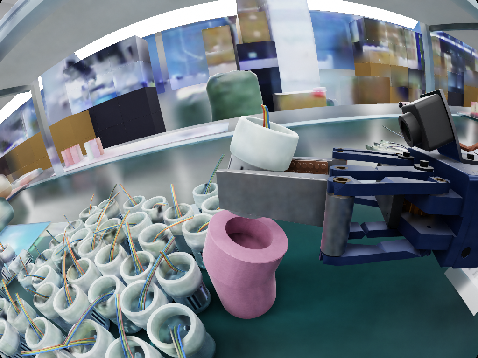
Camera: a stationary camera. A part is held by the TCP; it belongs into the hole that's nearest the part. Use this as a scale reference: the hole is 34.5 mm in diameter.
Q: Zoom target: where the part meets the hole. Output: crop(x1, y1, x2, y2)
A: crop(150, 90, 360, 300)
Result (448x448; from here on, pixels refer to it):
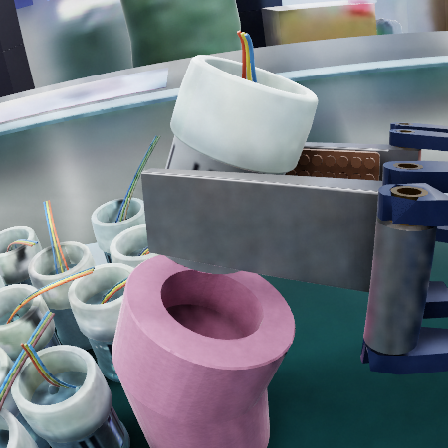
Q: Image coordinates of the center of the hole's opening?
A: (213, 301)
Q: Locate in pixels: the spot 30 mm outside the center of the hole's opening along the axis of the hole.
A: (241, 223)
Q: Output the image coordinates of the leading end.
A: (200, 240)
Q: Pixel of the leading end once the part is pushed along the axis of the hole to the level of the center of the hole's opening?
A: (184, 290)
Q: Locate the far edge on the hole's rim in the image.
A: (221, 274)
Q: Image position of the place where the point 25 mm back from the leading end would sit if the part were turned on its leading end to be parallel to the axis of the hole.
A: (223, 166)
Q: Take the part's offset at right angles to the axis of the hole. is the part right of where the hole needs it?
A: no
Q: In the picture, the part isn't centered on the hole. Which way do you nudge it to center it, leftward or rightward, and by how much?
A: Rightward, 9.9 mm
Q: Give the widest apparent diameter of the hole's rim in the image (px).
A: 106 px
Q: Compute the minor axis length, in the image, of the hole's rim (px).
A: 64 px
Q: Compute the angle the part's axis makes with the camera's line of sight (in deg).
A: 59°
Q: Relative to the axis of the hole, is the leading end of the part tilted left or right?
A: Left
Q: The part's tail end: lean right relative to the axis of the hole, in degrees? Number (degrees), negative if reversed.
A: 2
